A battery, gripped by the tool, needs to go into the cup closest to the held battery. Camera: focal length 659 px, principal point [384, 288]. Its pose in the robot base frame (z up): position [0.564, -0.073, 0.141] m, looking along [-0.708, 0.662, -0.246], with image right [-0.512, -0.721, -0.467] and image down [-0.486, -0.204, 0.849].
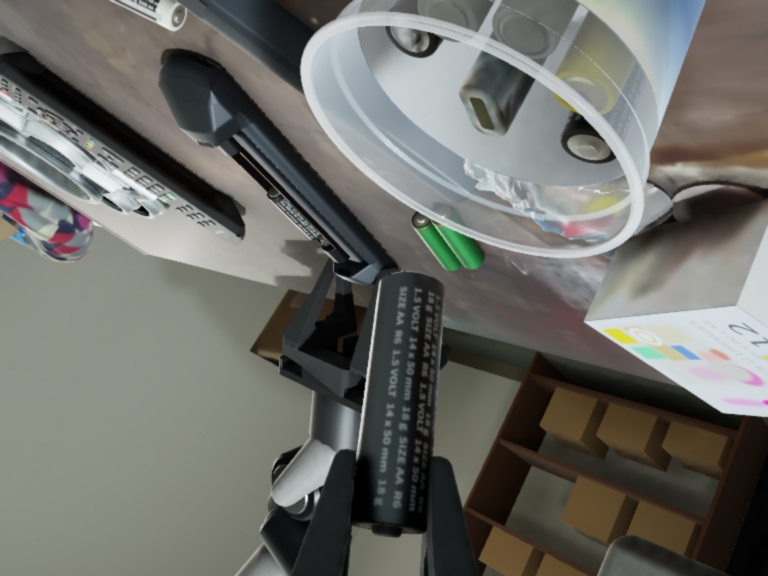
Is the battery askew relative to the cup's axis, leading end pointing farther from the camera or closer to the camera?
Farther
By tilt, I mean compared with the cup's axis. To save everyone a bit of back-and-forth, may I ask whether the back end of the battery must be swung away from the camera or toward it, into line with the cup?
Away
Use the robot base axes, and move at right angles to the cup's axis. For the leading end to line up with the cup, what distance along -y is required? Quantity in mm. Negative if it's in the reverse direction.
-3.8
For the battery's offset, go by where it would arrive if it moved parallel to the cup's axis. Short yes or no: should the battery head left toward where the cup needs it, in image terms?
Yes
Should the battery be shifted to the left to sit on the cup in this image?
Yes
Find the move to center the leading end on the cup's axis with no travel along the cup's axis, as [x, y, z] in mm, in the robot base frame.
[2.0, 3.8, 0.0]
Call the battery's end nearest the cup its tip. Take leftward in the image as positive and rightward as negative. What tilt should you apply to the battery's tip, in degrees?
-20°
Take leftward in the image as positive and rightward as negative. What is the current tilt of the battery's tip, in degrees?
20°
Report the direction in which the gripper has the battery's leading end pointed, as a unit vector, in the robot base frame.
[0.07, 0.39, -0.92]
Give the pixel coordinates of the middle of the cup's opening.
[459, 158]
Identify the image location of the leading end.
[412, 284]
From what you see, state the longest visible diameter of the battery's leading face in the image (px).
67
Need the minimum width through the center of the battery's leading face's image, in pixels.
30
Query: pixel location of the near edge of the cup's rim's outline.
[507, 62]
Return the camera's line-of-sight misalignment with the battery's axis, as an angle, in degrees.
64
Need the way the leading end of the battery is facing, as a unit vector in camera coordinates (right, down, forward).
[0.11, -0.89, 0.44]
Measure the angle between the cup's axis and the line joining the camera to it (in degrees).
63
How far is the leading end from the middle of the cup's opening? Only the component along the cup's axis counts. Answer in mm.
31.4 mm
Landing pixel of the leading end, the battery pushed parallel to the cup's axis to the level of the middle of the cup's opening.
[476, 165]
